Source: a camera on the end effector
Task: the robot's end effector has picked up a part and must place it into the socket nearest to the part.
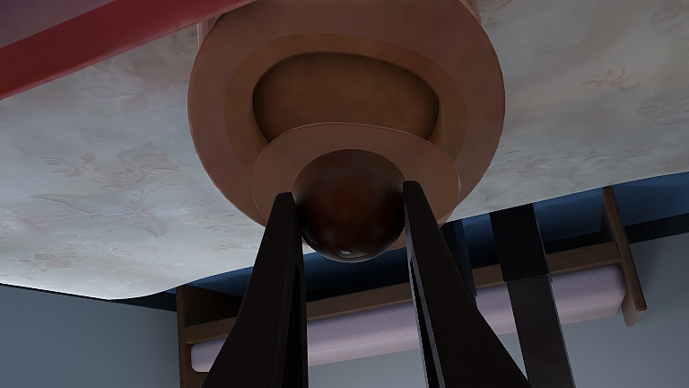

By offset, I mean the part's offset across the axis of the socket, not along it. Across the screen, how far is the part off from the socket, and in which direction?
2.0 mm to the right
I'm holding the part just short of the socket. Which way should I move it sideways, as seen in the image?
Left.
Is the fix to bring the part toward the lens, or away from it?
Toward the lens, 6.0 mm.
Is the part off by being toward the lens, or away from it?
Away from the lens, 6.0 mm.
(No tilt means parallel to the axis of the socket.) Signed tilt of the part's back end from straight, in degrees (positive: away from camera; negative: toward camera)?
+6°
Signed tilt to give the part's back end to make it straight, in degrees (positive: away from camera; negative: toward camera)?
-6°
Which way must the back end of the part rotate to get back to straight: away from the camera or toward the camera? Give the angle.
Toward the camera, 6°
